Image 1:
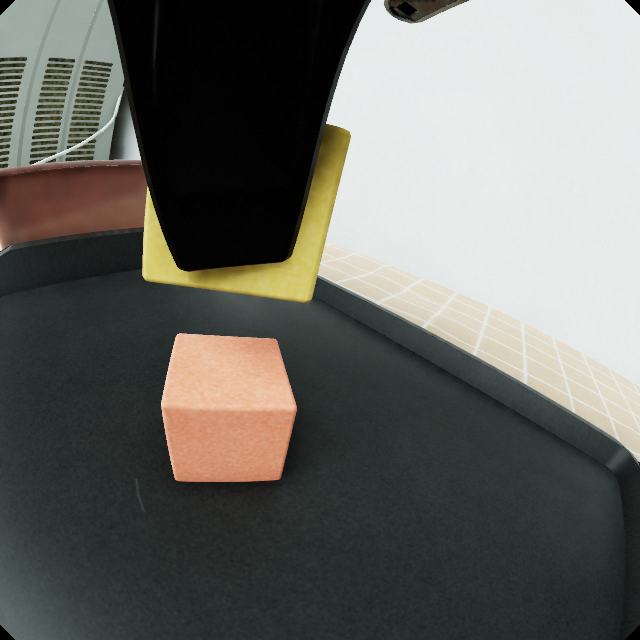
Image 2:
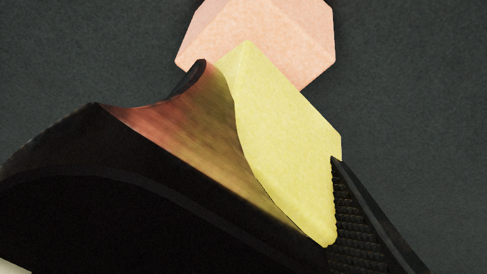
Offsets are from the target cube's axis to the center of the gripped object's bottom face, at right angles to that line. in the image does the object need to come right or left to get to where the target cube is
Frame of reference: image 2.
left
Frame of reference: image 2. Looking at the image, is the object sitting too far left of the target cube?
No
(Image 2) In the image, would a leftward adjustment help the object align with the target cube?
Yes
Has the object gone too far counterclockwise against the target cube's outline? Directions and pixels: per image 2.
No
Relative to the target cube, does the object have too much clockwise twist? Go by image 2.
Yes.
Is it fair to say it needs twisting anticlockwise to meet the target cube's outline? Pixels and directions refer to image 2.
Yes
